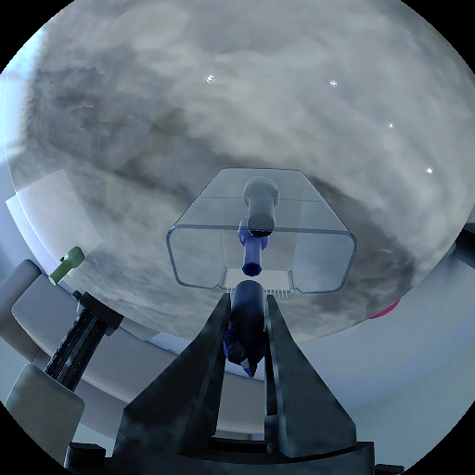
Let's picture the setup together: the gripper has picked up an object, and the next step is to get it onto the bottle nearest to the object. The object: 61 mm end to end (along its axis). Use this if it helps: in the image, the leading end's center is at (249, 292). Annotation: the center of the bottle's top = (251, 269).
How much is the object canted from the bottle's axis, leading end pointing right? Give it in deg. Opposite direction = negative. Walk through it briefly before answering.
Leading end at (249, 292)
50 mm back along its center line: (244, 349)
If it were straight, that would be at (242, 361)
The difference has a component of 0.4 px right
At about 2.04 px/mm, that's 0.4 / 2.04 = 0.2 mm
Its rear end leans asin(0.2 / 50) = 0° that way
So: 0
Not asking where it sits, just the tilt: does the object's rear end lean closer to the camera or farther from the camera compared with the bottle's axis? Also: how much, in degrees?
Closer, 14 deg
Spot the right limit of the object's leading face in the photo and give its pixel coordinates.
(264, 293)
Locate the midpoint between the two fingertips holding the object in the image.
(248, 299)
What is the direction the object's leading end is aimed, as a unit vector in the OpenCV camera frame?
[0.10, -0.30, 0.95]
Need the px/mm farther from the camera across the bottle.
1.0
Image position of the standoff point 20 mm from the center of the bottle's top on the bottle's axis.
(250, 287)
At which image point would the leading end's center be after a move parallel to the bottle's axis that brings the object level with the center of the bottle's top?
(251, 266)
